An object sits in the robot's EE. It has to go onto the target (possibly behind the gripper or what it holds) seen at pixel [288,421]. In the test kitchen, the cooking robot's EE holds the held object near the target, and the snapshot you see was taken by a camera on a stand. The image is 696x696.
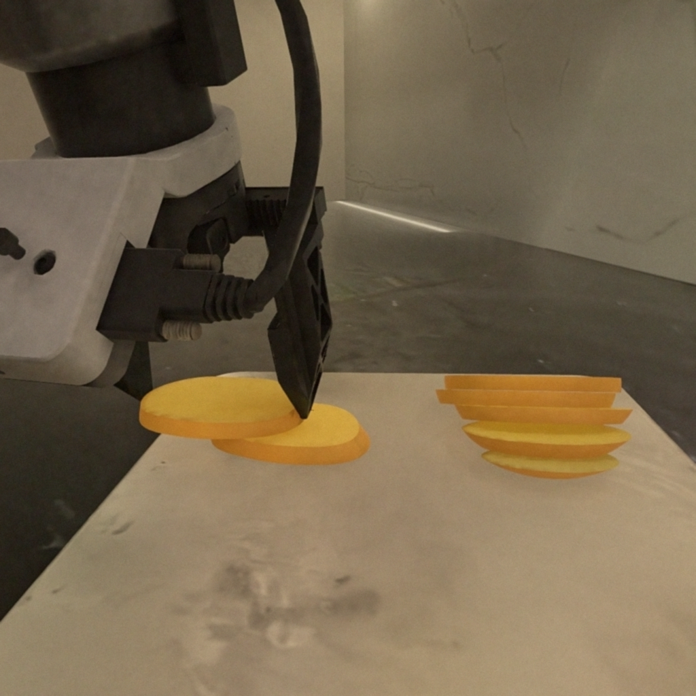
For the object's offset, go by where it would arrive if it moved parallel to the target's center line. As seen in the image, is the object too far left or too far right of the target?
Too far left

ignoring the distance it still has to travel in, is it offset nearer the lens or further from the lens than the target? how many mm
further from the lens, 13 mm

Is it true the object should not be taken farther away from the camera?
Yes

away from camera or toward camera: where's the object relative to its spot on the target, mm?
away from camera, 13 mm
